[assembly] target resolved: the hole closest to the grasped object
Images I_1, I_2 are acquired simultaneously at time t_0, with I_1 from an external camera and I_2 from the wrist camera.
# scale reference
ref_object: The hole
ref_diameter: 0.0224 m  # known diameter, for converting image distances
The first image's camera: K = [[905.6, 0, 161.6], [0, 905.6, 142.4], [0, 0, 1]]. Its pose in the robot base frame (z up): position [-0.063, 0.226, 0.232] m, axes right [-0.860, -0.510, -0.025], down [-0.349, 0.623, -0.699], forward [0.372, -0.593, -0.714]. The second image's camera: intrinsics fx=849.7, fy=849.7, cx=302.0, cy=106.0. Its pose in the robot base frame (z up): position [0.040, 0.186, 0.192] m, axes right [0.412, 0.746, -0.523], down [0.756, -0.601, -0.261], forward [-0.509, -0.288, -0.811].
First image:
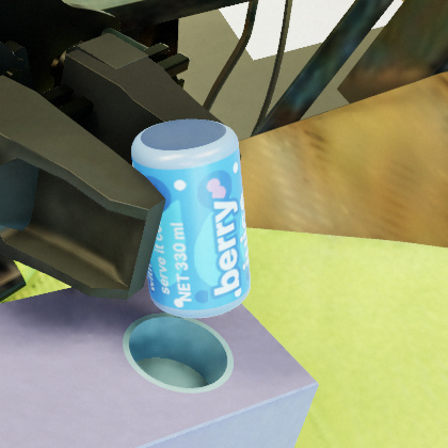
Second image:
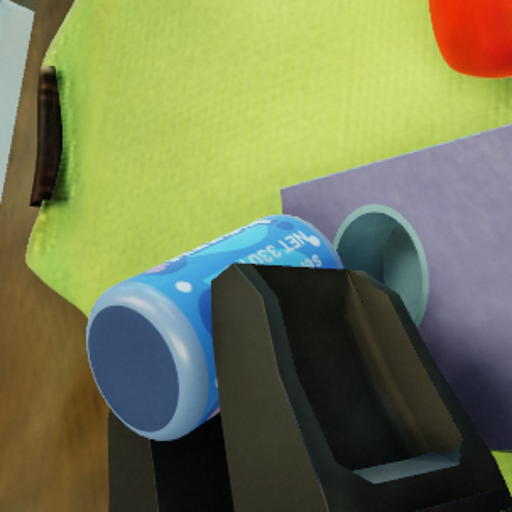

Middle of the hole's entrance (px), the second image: [375, 276]
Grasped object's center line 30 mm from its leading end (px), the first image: [186, 166]
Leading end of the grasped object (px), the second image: [301, 273]
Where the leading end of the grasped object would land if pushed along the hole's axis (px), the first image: [184, 354]
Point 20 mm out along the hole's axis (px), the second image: [285, 283]
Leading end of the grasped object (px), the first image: [200, 298]

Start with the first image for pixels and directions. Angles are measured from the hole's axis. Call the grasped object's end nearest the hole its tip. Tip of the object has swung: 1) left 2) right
2

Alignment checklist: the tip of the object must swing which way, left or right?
left

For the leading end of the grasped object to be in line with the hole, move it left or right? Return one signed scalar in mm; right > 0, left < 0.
-1
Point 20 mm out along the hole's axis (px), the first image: [198, 279]
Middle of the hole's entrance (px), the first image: [178, 350]

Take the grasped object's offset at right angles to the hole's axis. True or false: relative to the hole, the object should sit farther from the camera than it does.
True

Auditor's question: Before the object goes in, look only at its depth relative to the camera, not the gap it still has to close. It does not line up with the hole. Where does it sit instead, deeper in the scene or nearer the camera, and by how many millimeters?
Nearer the camera, 1 mm

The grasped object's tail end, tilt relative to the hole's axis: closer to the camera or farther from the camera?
Farther
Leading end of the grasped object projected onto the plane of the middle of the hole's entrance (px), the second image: [372, 268]
